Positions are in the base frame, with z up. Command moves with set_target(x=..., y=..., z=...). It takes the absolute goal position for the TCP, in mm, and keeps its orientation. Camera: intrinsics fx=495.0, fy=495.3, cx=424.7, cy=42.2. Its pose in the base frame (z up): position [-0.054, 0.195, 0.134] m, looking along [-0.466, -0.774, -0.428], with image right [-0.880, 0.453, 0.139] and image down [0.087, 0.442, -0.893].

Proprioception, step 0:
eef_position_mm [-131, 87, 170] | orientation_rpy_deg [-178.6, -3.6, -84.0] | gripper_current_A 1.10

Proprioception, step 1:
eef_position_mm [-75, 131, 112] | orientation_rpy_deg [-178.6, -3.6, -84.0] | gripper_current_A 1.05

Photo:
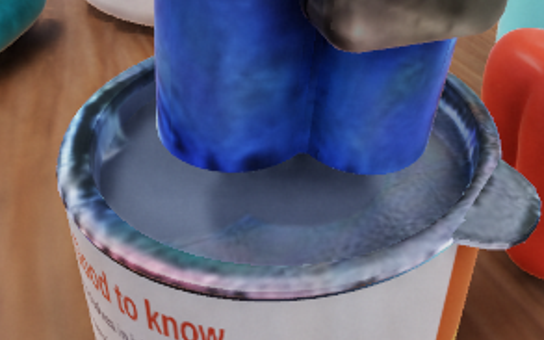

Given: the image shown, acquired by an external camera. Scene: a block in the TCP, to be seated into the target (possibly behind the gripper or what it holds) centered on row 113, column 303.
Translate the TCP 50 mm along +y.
set_target(x=-75, y=181, z=112)
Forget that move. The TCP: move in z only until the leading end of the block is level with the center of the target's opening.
set_target(x=-75, y=131, z=108)
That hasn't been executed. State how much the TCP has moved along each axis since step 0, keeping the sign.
[56, 44, -58]
